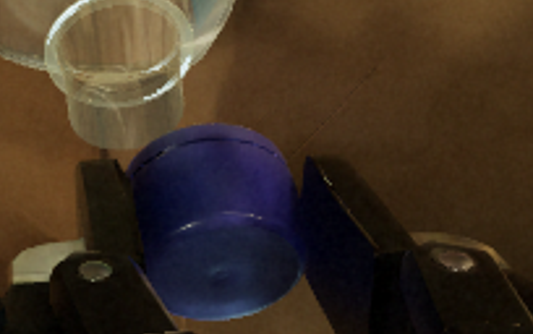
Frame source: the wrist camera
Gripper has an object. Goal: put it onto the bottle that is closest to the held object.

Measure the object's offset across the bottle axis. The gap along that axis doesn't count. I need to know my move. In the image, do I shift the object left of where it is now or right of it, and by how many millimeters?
Left of it, 12.4 mm
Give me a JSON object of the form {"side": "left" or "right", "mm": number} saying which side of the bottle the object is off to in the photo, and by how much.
{"side": "right", "mm": 12.4}
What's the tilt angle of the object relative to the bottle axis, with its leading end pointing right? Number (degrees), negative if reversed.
0.0
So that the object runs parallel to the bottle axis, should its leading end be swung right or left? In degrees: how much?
0.0°
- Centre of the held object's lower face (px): (203,179)
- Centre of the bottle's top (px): (126,111)
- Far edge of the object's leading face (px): (209,231)
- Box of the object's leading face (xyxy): [122, 120, 286, 232]
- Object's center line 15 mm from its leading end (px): (215,243)
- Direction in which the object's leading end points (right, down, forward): [-0.01, -0.69, 0.73]
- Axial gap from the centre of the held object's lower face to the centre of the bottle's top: 21.2 mm
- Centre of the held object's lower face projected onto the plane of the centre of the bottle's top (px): (188,101)
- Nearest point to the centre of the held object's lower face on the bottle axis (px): (136,190)
